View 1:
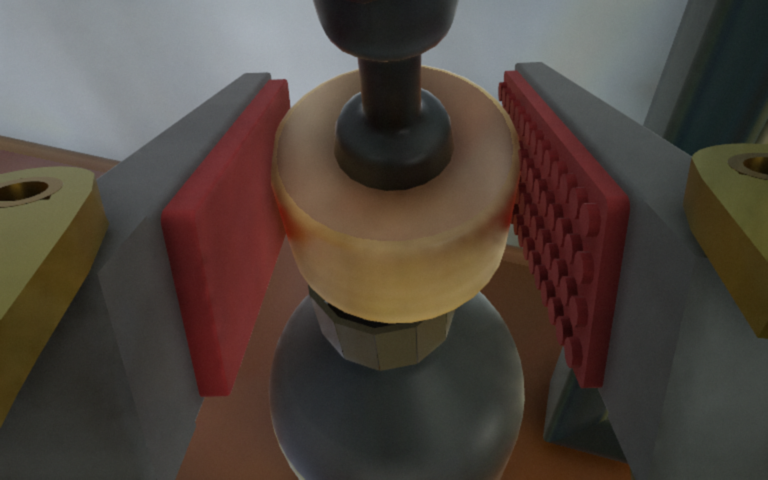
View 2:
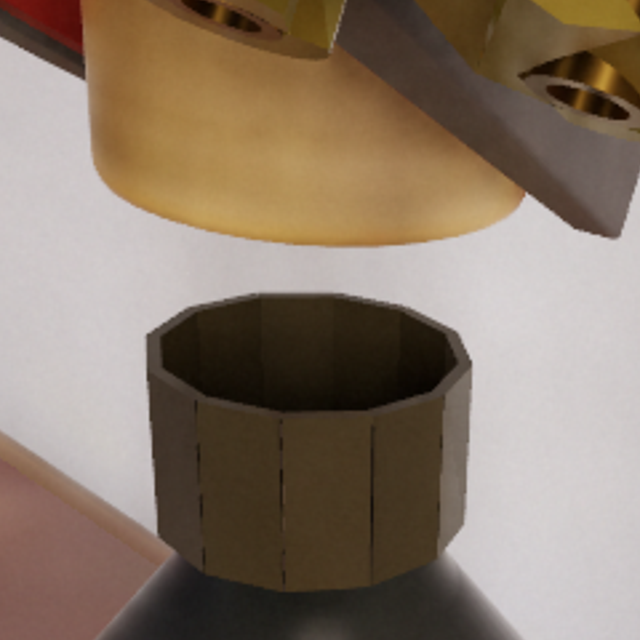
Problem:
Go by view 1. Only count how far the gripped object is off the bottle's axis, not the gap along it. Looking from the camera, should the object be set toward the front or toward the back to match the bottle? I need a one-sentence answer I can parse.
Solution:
It should be set toward the back.
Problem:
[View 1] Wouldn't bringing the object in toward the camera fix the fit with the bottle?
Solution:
No
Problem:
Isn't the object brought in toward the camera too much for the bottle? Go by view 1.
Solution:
Yes
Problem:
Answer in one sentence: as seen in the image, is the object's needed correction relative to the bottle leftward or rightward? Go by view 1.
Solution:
Its needed correction is leftward.
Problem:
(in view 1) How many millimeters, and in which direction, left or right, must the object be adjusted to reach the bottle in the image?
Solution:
3.9 mm, left
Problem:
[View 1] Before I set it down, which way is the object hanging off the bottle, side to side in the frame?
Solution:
Right
